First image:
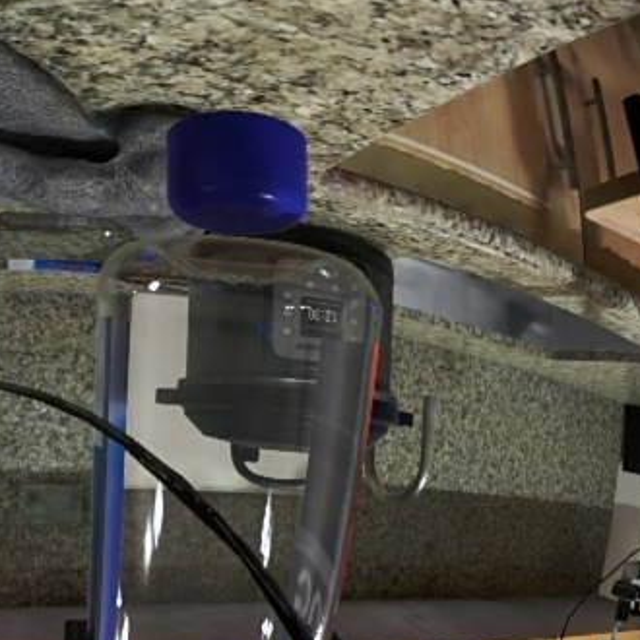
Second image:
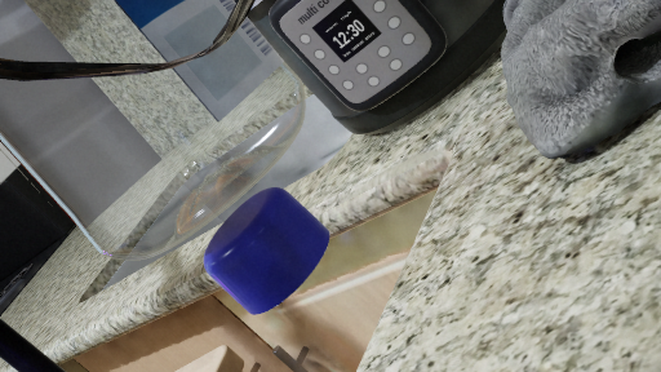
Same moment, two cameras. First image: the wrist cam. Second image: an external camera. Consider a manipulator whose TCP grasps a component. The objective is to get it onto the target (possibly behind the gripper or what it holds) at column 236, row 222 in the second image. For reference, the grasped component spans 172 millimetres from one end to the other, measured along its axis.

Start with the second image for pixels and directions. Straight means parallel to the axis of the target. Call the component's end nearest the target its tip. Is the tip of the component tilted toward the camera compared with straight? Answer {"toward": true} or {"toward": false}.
{"toward": true}
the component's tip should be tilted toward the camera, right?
no
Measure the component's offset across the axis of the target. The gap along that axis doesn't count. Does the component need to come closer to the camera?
Yes.
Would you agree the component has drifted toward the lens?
No
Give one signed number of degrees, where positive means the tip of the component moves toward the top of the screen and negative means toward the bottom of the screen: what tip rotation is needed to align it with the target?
6
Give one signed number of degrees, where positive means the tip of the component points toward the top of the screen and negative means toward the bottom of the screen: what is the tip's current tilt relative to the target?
-6
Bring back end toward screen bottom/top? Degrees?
Toward screen bottom, 6°
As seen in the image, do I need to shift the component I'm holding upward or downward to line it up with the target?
downward
